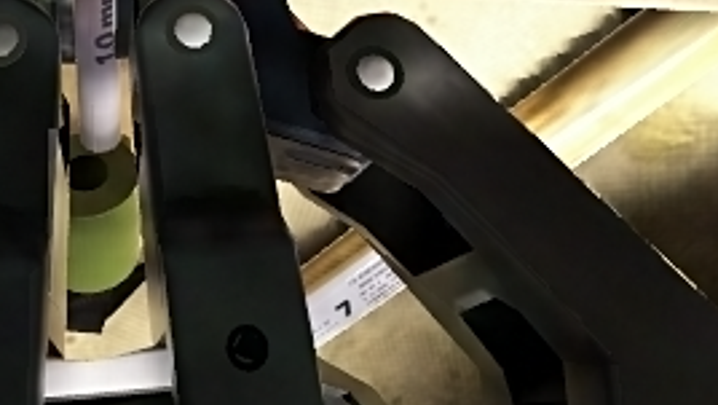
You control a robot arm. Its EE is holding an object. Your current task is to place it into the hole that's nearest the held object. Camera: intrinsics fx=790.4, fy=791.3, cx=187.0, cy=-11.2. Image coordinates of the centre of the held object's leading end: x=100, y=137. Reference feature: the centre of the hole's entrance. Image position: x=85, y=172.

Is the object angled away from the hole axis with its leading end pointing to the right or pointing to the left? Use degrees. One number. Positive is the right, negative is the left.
-1
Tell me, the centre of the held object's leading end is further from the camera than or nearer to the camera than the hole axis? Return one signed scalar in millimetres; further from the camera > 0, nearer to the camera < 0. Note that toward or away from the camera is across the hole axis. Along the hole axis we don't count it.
-3.5
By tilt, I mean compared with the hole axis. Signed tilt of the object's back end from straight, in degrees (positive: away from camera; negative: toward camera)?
-2°
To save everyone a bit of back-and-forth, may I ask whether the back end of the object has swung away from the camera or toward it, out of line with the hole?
Toward
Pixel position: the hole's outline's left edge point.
x=62, y=174
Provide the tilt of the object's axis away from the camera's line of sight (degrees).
40 deg
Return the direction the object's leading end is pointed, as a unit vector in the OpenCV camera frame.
[-0.05, 0.78, 0.63]
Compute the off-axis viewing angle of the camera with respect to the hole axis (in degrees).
40 deg
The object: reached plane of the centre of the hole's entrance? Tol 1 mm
no
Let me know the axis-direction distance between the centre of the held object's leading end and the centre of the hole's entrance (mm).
14.2 mm
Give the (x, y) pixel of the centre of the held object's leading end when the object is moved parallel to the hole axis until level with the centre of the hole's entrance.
x=103, y=184
